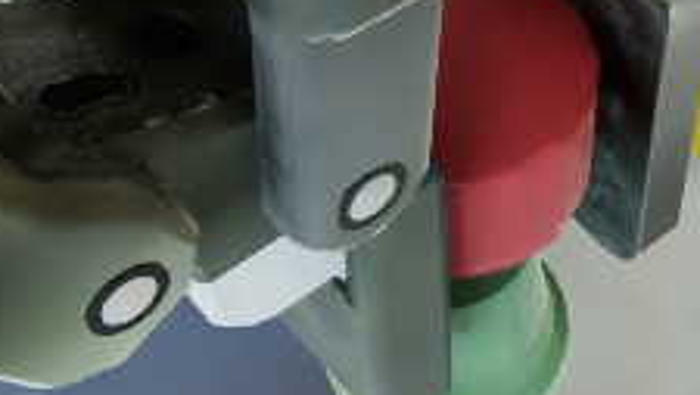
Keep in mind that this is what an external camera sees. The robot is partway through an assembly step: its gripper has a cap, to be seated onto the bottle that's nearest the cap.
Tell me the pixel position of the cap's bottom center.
(456, 164)

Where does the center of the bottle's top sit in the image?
(439, 228)

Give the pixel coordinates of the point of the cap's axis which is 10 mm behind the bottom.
(452, 96)

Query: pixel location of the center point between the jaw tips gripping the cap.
(463, 256)

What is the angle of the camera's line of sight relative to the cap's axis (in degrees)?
34

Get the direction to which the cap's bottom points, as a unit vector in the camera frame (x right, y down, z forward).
[0.12, 0.57, 0.82]

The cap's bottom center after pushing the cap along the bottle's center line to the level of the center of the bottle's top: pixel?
(458, 233)

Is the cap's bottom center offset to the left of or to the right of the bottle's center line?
Right

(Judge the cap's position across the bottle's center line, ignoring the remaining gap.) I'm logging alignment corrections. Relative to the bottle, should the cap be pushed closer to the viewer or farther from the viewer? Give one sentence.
It should be pushed farther from the viewer.

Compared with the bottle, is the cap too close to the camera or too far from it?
Too close

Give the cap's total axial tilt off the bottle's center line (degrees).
1
